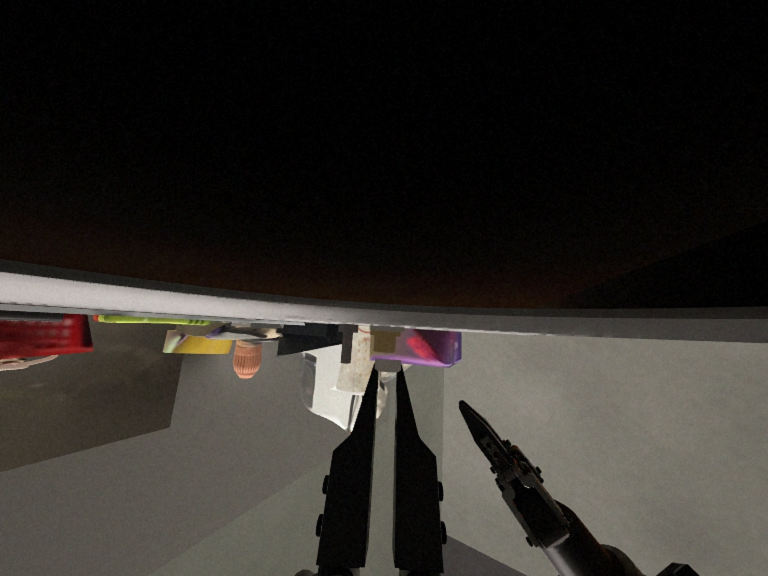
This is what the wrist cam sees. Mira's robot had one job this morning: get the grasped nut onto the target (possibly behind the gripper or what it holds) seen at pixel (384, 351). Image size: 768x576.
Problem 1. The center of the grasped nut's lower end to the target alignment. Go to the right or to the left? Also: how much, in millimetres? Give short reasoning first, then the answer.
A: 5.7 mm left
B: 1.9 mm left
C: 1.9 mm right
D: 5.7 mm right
Leading end at (388, 359), target at (384, 351)
Gap along the axis ≈ 3.5 mm
Pushed straight on, it lands at (388, 351)
Its miss has a component of 4.2 px to the right
Scale that way ≈ 2.23 px/mm
Offset = 4.2 / 2.23 = 1.9 mm
Final answer: B
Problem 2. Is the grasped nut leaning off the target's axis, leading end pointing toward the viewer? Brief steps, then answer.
Leading end at (388, 359)
10 mm back along its center line: (387, 383)
If it were straight, that would be at (386, 383)
The difference has a component of 0.8 px toward the viewer
At about 0.53 px/mm, that's 0.8 / 0.53 = 1.5 mm
Its back end leans asin(1.5 / 10) = 9° that way, so its leading end points away from the viewer
Final answer: no
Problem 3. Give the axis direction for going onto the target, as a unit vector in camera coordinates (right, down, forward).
[0.06, -0.98, 0.16]
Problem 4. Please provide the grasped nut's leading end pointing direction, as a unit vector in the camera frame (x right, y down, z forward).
[0.05, -0.95, 0.30]
